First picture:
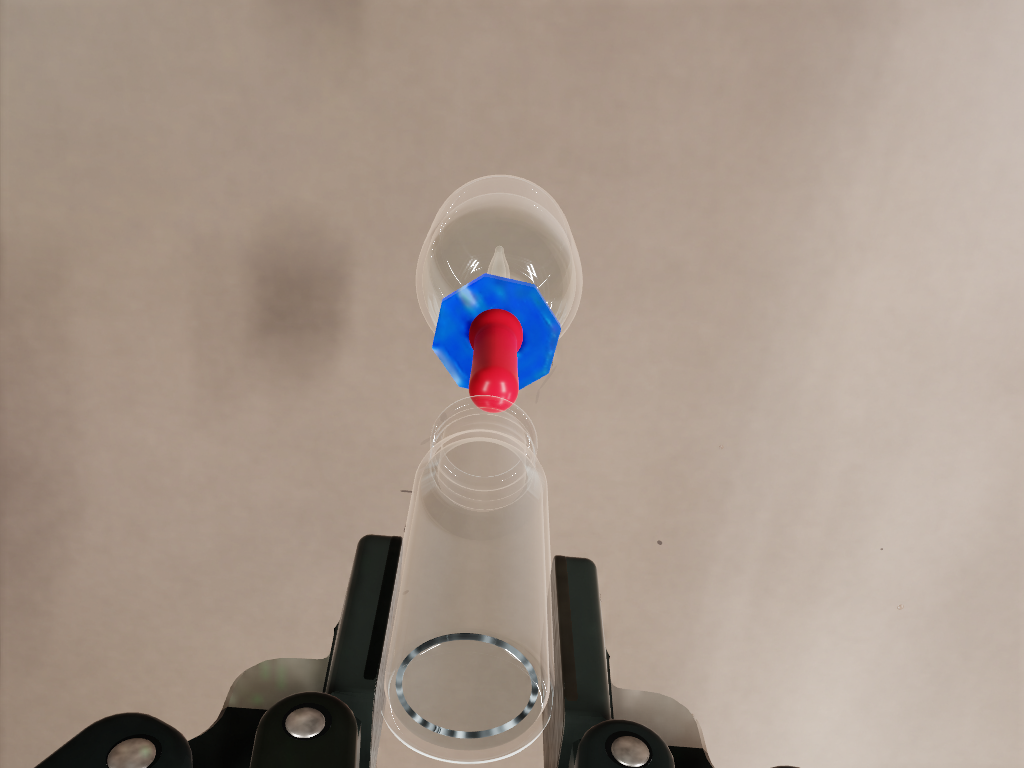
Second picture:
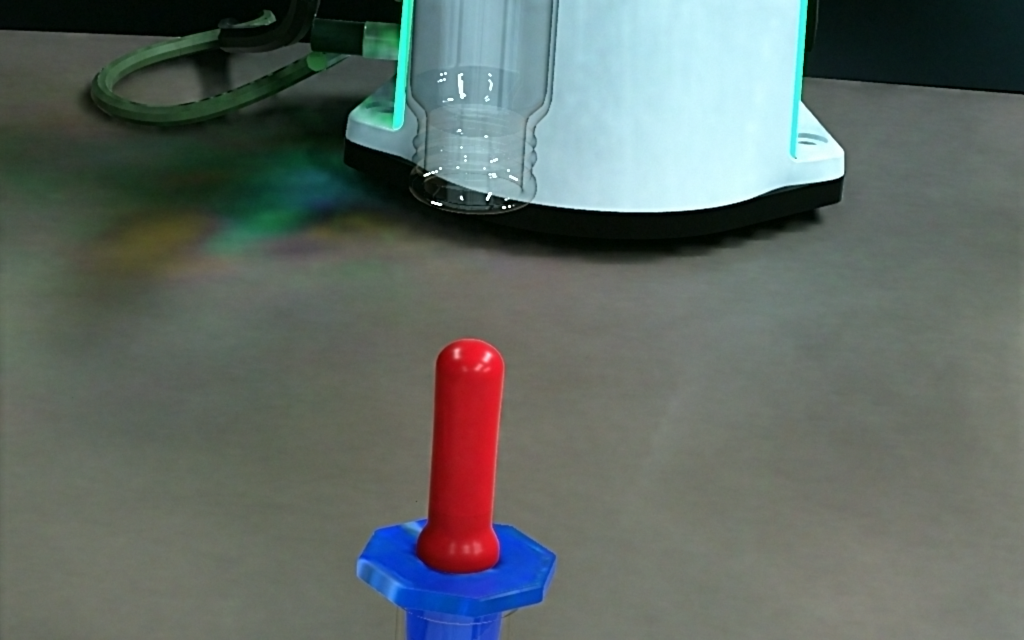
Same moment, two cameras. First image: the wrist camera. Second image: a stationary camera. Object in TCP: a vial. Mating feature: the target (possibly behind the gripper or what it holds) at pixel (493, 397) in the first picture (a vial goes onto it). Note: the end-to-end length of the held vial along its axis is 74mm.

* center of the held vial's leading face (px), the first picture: [484, 439]
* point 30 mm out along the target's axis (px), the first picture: [490, 456]
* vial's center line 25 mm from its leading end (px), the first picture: [479, 507]
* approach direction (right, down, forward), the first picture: [0.00, -0.42, 0.91]
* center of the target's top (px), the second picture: [471, 342]
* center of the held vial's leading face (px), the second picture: [472, 192]
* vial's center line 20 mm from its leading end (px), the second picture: [478, 88]
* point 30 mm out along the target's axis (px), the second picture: [481, 187]
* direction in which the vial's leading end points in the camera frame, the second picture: [-0.06, 0.92, 0.39]
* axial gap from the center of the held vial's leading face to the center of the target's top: 28 mm
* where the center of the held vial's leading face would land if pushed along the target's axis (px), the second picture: [462, 336]
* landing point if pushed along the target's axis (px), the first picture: [487, 386]
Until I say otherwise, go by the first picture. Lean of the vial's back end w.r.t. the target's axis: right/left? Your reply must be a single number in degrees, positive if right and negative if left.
0
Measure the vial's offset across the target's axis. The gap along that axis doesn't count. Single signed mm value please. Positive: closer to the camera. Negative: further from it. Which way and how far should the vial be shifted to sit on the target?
-3
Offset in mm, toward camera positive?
3 mm
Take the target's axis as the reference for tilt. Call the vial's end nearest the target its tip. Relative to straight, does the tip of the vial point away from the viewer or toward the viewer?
toward
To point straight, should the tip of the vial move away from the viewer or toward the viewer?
away
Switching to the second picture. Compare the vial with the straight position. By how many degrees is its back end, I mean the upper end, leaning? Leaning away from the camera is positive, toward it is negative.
-3°
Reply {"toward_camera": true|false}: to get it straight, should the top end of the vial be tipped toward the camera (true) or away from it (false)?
{"toward_camera": false}
